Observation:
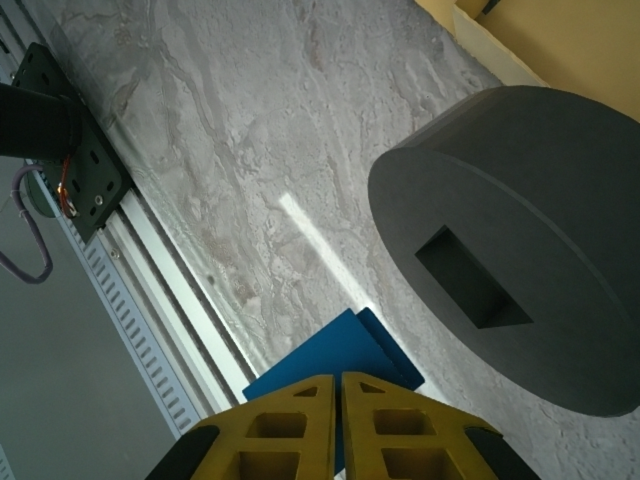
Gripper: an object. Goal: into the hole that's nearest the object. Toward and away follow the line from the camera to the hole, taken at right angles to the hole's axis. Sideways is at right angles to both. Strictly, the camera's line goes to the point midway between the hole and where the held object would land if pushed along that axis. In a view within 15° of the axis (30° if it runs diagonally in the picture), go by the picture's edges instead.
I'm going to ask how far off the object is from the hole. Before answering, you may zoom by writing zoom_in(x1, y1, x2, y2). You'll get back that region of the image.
zoom_in(250, 110, 570, 430)
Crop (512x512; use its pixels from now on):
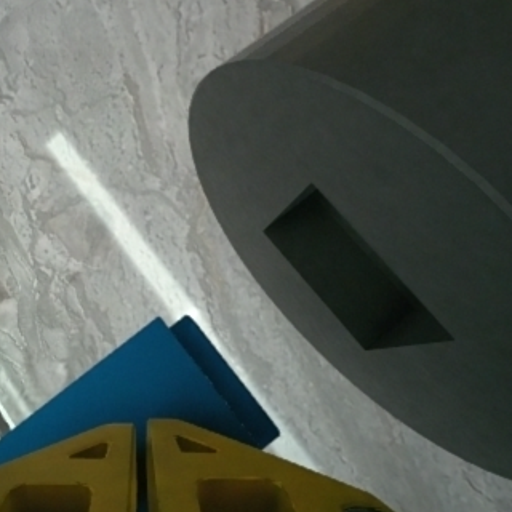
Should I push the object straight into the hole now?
Not yet. Tilt the object's back end 6° closer to the camera, pivoting on its leading end. Then push it straight in.
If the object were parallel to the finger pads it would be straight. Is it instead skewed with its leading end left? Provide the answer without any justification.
no
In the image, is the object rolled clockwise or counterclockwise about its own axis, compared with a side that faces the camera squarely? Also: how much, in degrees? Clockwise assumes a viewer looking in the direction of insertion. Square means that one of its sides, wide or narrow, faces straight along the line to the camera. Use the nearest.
5° clockwise
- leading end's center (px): (227, 369)
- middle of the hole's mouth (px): (341, 275)
